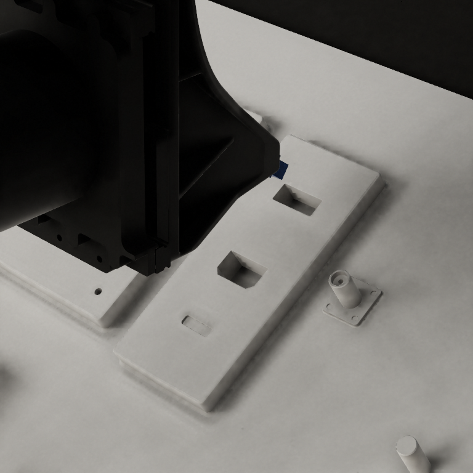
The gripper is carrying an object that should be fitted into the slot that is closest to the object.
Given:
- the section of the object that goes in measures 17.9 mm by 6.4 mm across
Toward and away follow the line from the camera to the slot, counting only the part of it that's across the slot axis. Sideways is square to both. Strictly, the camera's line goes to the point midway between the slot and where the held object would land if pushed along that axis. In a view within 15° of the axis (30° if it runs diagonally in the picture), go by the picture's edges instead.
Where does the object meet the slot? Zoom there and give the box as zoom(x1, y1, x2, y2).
zoom(210, 110, 330, 230)
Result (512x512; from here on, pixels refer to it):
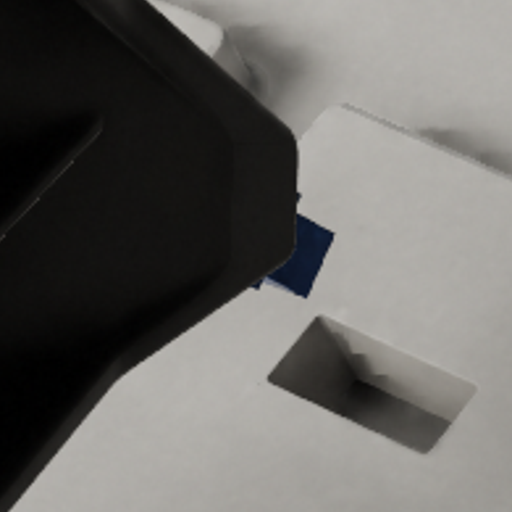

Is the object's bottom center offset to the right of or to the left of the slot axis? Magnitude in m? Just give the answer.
0.003 m left

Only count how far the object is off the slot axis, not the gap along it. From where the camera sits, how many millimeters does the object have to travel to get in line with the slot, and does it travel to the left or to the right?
3 mm, to the right

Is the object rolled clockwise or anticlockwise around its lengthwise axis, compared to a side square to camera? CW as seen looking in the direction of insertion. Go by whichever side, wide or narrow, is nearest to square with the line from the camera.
anticlockwise

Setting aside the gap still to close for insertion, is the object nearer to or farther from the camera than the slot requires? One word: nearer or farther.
nearer

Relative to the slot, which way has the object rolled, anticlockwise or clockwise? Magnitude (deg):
3° anticlockwise

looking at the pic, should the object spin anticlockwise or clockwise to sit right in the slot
clockwise

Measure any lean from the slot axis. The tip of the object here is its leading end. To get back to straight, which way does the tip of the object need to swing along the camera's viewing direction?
Toward the camera

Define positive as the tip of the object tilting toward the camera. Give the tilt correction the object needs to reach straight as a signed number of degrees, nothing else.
10

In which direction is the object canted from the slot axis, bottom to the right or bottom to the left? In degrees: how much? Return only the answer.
19° right
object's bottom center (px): [247, 239]
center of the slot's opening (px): [371, 382]
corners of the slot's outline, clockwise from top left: [317, 312], [480, 385], [426, 455], [264, 379]
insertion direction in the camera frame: [0.36, 0.55, 0.75]
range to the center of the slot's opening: 59.6 cm
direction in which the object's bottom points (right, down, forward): [0.56, 0.24, 0.79]
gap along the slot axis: 0.030 m
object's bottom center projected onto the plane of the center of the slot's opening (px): [358, 431]
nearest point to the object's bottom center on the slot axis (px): [260, 189]
